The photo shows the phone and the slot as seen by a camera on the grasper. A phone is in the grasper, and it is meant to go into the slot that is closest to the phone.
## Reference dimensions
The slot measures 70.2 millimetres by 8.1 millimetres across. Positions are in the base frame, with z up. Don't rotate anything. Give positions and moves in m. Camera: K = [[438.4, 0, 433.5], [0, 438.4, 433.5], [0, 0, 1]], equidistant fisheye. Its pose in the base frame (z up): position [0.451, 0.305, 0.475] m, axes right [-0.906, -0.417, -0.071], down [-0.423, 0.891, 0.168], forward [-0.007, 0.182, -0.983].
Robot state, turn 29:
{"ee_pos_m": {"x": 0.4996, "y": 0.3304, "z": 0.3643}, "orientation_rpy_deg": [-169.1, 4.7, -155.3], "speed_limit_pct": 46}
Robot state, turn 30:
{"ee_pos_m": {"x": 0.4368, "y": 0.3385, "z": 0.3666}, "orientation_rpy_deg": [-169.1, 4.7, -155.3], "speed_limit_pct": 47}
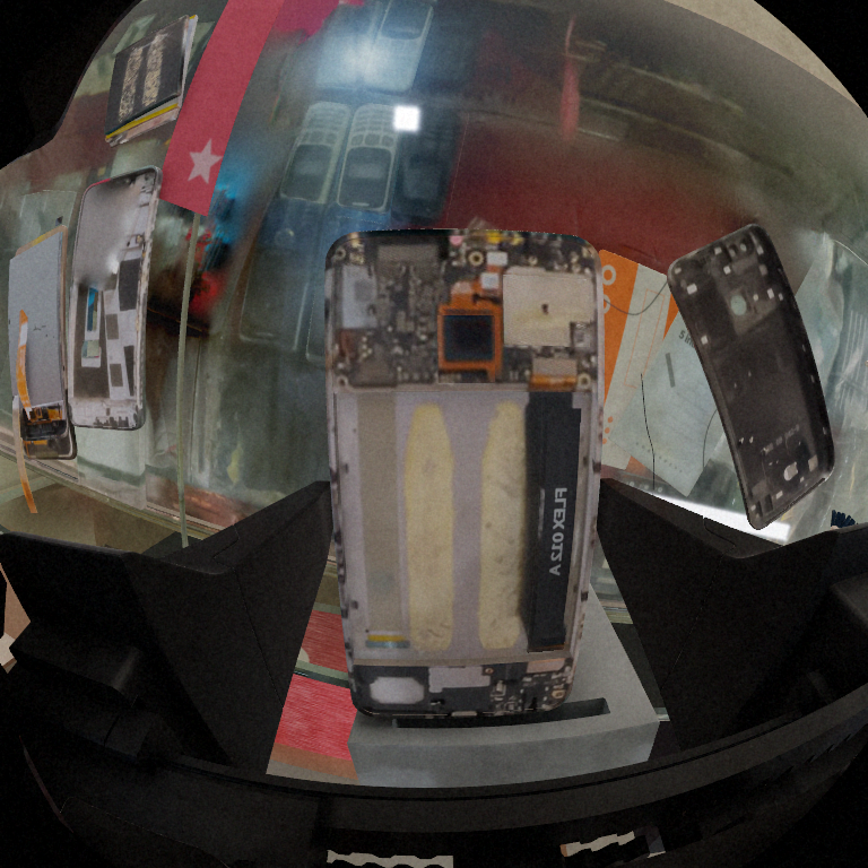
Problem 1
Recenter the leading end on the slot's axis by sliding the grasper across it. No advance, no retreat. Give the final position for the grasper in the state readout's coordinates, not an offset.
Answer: {"x": 0.4257, "y": 0.3323, "z": 0.3668}
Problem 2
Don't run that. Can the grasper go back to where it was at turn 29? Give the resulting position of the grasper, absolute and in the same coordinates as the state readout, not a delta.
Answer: {"x": 0.4996, "y": 0.3304, "z": 0.3643}
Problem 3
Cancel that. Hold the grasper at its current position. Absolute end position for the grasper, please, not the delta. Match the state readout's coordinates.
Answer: {"x": 0.4368, "y": 0.3385, "z": 0.3666}
